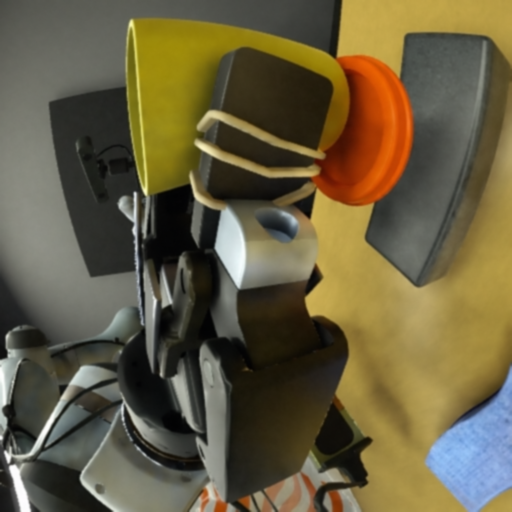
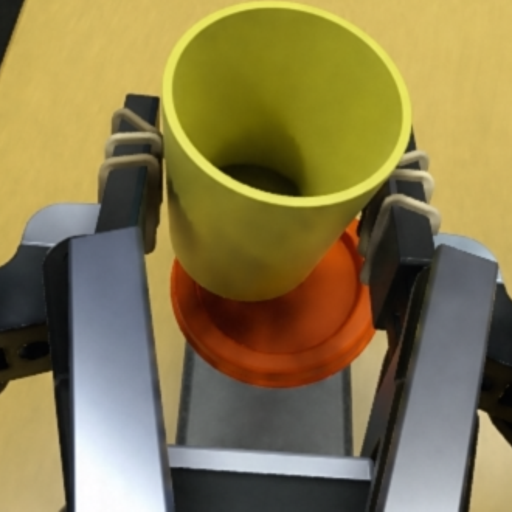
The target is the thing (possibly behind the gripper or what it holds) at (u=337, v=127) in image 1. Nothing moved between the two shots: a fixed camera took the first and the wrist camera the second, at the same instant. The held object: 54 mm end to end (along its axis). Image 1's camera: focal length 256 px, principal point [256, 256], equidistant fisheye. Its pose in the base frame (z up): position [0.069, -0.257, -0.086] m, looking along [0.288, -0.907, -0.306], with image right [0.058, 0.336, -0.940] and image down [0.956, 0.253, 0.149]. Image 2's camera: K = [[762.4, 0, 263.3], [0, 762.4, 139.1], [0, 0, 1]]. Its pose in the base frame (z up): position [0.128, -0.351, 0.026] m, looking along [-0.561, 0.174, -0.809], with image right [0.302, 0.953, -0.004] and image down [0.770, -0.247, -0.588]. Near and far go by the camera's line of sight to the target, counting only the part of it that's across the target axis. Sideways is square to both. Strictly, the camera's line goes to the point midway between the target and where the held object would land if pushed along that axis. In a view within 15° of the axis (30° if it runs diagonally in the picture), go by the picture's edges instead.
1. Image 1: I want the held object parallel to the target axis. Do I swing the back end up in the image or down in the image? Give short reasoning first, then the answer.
Leading end at [308, 101]
50 mm back along its center line: [147, 106]
If it were straight, that would be at [146, 99]
The difference has a component of 7.8 px down in the image
At about 3.63 px/mm, that's 7.8 / 3.63 = 2.1 mm
Its back end leans asin(2.1 / 50) = 2° that way, so its leading end points up in the image
Final answer: up
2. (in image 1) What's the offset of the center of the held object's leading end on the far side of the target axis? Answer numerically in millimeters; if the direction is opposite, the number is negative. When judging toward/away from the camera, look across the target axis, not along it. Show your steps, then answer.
Image 1: leading end at [308, 101], target at [337, 127]
Image 2: leading end at [246, 229], target at [278, 271]
Let g be the gap along the axis, d the offset away from image 1's camera, and s the offset downward in image 1
s ≈ -7.5 mm
In image 1 it looks 9.8 mm out along the axis: 0.8 g + 0.6 d + 0.03 s = 9.8
In image 2 it looks -8.0 mm across the axis (right is positive): -1.0 d + 0.04 s = -8.0
Solving: g = 6.8 mm, d = 7.7 mm
Final answer: 7.7
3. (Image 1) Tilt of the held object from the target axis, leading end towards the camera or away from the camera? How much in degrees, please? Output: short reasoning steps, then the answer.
If it were straight, the held object would be seen about 59° from end-on
It's seen about 50° from end-on
Its back end leans 59 - 50 = 9° towards the camera, so its leading end points away from the camera
Final answer: away, 9 degrees
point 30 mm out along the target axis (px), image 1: [246, 121]
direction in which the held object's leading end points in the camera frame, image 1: [0.87, -0.27, 0.41]
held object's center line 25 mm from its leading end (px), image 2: [263, 176]
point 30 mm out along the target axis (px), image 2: [280, 205]
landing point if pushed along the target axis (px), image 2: [246, 243]
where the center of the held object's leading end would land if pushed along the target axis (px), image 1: [325, 104]
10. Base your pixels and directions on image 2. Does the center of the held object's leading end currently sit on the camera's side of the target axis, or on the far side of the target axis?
far side
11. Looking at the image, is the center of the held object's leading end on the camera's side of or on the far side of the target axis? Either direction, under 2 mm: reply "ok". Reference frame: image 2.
far side
